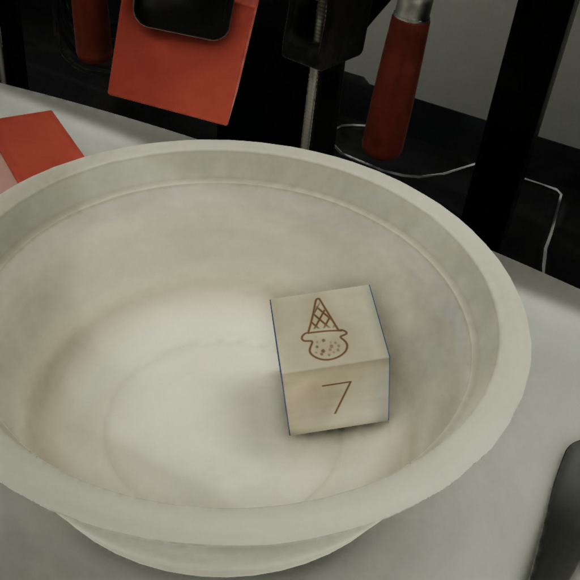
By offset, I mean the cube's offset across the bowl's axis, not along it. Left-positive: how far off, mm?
15 mm

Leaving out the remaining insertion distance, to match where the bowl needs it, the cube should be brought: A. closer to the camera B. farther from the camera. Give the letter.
A

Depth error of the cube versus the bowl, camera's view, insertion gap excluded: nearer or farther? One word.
farther

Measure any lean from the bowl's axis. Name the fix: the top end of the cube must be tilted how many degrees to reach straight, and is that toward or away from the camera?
7 degrees toward the camera

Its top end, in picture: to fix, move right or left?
left
